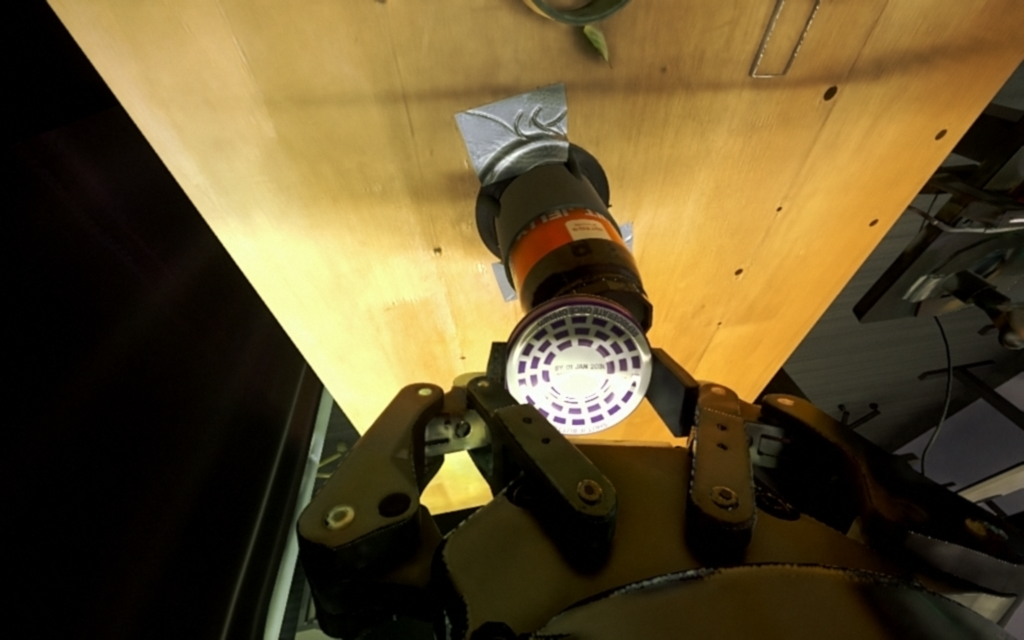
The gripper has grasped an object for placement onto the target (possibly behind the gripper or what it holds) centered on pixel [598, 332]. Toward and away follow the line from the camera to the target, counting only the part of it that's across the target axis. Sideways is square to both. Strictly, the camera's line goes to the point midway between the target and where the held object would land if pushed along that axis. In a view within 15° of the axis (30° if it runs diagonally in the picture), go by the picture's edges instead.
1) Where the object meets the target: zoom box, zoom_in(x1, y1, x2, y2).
zoom_in(400, 100, 770, 470)
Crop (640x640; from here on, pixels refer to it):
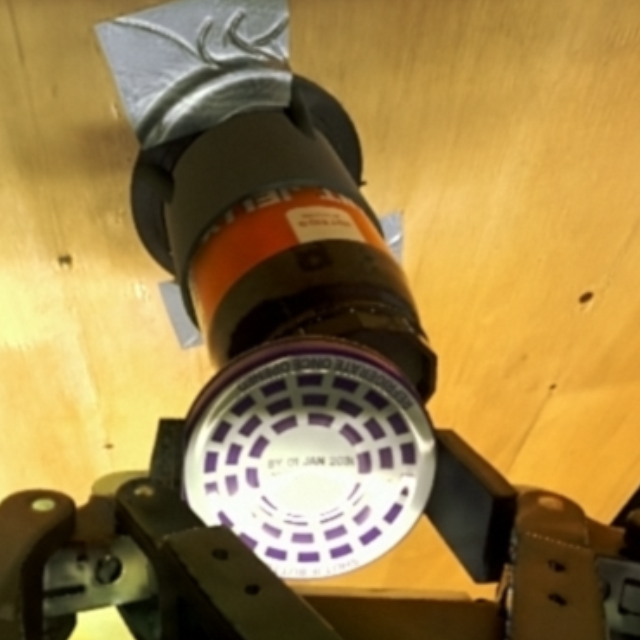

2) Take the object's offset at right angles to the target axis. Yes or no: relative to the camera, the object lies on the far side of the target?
No

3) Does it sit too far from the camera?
No.

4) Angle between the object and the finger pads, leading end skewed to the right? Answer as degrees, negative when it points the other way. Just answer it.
0

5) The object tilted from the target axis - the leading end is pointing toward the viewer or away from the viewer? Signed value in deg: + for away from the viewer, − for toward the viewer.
27

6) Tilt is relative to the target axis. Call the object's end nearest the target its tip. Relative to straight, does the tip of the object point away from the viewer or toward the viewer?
away
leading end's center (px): (303, 457)
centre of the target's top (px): (344, 402)
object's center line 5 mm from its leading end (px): (306, 465)
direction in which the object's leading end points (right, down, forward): [0.00, -0.34, 0.94]
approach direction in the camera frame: [-0.17, -0.69, 0.70]
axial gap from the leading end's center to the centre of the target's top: 23.9 mm
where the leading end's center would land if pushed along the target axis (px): (279, 392)
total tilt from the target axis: 27 degrees
